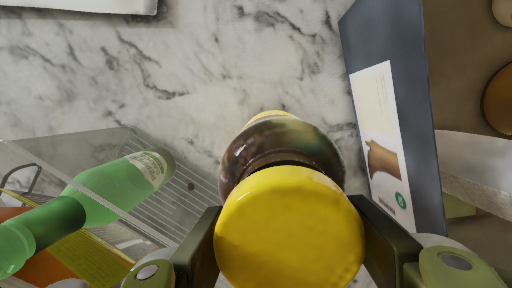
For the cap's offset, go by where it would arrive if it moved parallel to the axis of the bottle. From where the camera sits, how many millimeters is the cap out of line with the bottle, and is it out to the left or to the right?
1 mm, to the left

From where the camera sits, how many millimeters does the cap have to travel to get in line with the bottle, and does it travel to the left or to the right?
1 mm, to the right

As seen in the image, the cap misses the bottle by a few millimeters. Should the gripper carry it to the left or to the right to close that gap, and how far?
To the right, 1 mm

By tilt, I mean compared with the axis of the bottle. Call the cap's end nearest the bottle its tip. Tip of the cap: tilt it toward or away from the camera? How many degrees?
Away, 4°

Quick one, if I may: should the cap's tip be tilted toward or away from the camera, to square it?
Away

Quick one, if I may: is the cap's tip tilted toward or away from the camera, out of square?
Toward

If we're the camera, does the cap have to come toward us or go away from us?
toward us

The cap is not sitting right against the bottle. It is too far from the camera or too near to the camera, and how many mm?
Too far from the camera, by 3 mm.
